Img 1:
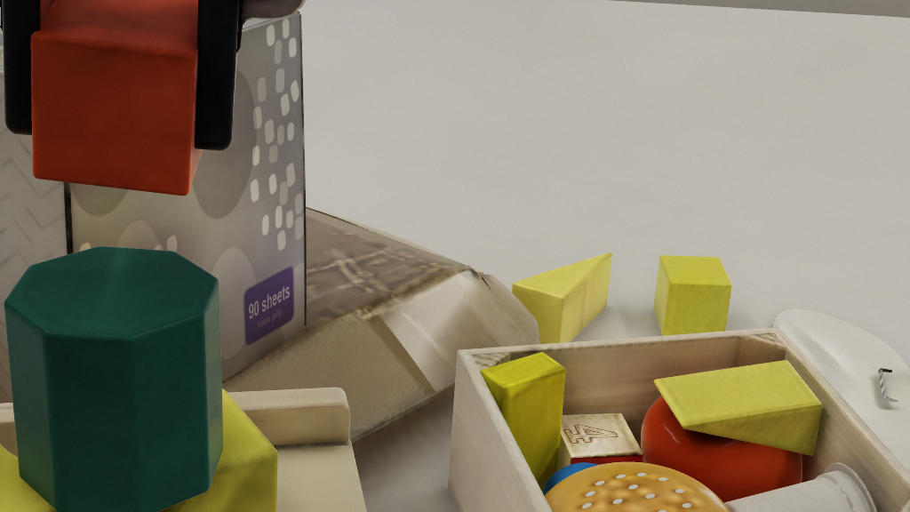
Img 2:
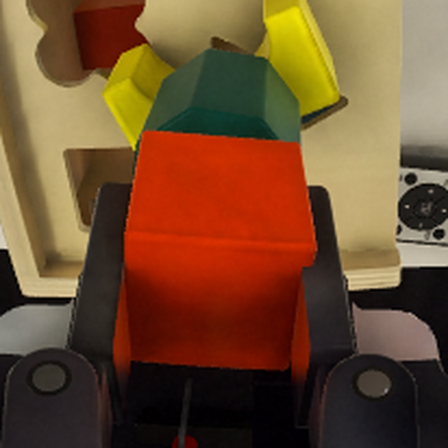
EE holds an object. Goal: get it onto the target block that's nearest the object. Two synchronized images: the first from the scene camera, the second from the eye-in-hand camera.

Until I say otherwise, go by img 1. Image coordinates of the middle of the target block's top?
(113,287)
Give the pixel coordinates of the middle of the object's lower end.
(125,153)
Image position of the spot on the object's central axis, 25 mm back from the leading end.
(128,32)
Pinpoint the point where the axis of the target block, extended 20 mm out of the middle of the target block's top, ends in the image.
(108,191)
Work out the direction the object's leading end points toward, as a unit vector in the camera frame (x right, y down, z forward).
[-0.13, 0.86, 0.50]
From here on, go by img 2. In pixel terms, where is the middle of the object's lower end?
(214,199)
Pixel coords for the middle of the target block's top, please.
(213,189)
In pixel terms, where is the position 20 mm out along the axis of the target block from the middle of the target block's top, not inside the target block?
(206,242)
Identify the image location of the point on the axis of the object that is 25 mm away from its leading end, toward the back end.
(213,294)
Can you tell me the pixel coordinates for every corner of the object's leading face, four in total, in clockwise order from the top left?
(142,127), (301,139), (278,262), (138,252)
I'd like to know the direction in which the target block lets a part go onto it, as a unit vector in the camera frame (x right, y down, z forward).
[0.08, -0.37, 0.92]
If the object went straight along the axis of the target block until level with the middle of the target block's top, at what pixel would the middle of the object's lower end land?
(222,142)
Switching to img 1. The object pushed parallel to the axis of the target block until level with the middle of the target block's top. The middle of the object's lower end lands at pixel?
(129,259)
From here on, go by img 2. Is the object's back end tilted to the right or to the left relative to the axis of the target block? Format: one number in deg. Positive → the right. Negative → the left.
+4
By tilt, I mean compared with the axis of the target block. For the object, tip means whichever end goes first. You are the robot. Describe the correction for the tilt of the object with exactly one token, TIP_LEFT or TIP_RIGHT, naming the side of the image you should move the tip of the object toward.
TIP_RIGHT
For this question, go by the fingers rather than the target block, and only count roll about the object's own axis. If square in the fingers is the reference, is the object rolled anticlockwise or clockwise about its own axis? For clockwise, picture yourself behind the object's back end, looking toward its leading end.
Clockwise
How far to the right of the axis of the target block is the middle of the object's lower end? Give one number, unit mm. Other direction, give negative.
+1
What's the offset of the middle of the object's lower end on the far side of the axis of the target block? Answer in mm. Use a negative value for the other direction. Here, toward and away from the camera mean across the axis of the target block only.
-12
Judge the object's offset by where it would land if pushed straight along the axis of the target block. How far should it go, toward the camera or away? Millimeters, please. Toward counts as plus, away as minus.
-12 mm
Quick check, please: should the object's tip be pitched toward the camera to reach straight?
No
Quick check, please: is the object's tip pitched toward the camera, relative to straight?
Yes
